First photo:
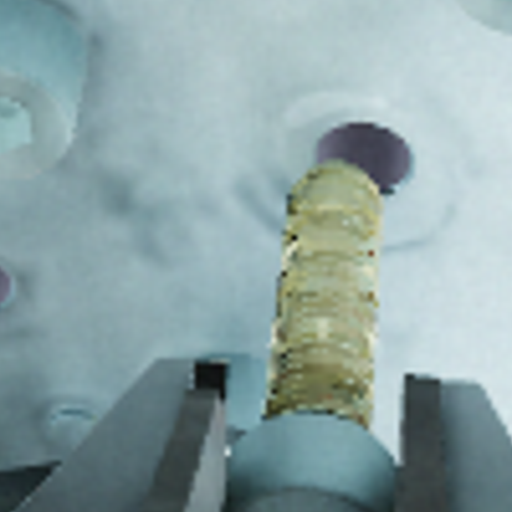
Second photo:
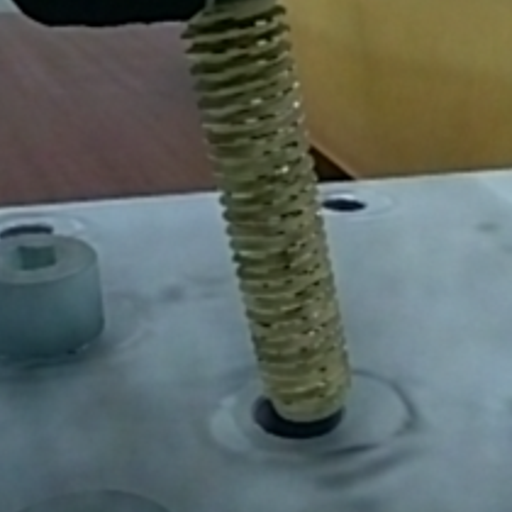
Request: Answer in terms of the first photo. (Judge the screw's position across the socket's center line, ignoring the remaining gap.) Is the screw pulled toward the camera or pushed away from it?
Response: pushed

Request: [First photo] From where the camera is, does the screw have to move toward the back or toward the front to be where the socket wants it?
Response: front

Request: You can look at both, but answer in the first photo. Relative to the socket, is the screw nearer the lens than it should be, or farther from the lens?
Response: Farther

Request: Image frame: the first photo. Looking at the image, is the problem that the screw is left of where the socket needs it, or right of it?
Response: It's left of it.

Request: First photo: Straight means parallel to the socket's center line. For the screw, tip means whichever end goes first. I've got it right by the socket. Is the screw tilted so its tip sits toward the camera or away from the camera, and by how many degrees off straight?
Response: Tip away from the camera, 11°

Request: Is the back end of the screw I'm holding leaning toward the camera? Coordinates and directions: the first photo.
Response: Yes.

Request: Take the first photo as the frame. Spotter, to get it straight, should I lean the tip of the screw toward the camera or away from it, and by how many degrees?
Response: Toward the camera, 11°
